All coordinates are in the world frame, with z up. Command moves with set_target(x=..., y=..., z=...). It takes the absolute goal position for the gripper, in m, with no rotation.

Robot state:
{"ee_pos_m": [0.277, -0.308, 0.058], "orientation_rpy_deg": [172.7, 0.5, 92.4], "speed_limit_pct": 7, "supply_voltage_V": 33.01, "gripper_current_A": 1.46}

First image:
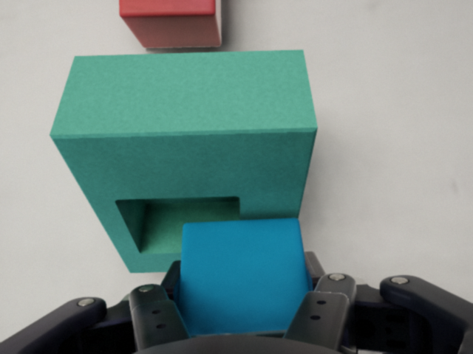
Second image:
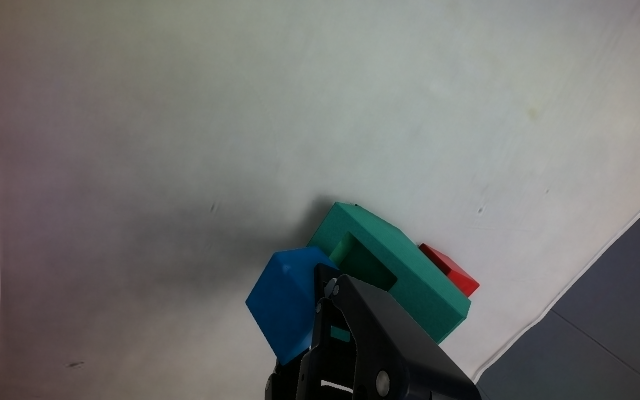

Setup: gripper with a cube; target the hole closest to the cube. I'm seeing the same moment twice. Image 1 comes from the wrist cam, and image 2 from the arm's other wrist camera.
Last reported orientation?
[172.7, 0.5, 92.4]
